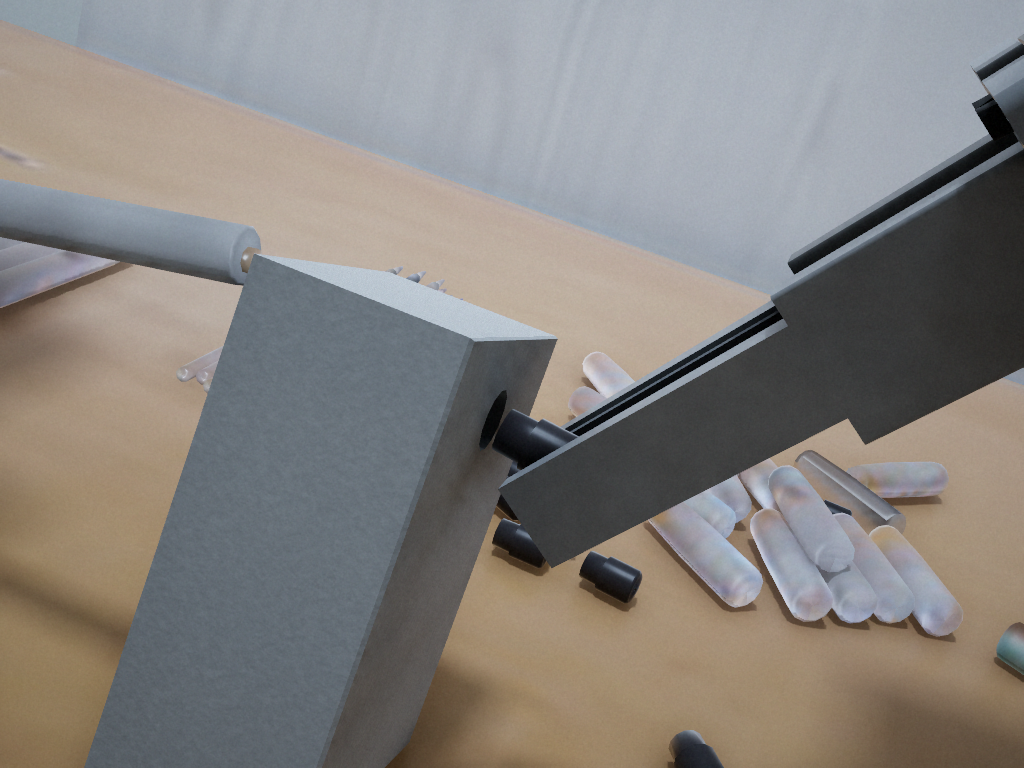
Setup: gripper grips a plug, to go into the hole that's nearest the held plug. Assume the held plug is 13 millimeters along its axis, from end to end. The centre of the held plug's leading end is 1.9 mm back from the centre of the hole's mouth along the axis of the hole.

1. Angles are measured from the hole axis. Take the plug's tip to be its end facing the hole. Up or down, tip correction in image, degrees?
Down 5°
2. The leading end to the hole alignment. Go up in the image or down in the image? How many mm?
Up, 0.7 mm
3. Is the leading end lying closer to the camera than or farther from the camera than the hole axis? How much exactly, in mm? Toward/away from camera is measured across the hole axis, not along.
Closer, 0.3 mm
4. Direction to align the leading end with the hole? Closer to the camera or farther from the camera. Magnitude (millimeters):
Farther, 0.3 mm
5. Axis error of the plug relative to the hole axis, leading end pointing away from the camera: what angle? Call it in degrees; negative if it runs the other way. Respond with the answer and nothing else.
-3
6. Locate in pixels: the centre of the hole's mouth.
(493, 420)
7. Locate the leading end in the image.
(502, 429)
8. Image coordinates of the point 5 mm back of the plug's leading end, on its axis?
(533, 444)
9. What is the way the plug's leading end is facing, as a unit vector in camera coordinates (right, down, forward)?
[-0.88, -0.45, 0.16]
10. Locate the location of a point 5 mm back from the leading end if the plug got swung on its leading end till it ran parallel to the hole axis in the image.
(534, 441)
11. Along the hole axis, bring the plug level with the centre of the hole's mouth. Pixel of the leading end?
(491, 424)
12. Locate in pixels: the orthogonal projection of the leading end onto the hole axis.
(504, 424)
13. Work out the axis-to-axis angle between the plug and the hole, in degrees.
6°
